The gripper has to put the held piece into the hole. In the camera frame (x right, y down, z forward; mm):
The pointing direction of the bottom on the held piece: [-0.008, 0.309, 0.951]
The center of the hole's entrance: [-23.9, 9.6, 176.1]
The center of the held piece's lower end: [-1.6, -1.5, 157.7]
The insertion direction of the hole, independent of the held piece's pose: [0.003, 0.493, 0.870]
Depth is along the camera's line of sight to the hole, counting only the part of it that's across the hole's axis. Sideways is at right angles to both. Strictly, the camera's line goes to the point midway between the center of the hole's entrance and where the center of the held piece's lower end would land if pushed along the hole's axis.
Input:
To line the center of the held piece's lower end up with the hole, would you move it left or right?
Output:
left
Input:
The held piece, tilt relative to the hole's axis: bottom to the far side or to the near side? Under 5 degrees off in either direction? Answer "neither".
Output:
far side
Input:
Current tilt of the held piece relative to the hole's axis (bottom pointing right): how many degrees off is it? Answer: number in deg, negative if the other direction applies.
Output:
1
